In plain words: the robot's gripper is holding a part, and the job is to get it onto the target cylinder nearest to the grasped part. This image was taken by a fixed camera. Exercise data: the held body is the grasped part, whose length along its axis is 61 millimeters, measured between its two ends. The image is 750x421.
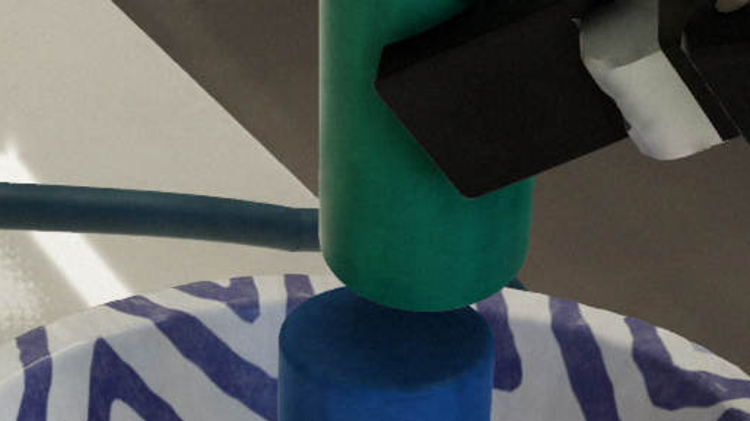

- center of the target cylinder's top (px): (386, 332)
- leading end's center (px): (423, 242)
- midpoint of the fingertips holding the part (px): (436, 44)
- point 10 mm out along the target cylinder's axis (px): (388, 268)
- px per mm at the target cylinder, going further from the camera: 3.8
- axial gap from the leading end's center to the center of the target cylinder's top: 10.1 mm
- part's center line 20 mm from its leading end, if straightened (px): (428, 109)
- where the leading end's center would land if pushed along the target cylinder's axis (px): (421, 306)
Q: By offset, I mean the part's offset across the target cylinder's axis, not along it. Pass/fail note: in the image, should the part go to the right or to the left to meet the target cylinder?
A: To the left
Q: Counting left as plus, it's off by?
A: -4.6 mm
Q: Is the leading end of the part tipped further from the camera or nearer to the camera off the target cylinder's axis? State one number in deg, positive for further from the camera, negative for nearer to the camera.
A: +14
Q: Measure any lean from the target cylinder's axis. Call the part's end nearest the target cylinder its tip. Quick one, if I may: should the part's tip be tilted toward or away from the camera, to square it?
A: Toward
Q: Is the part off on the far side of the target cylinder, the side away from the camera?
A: Yes
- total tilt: 14°
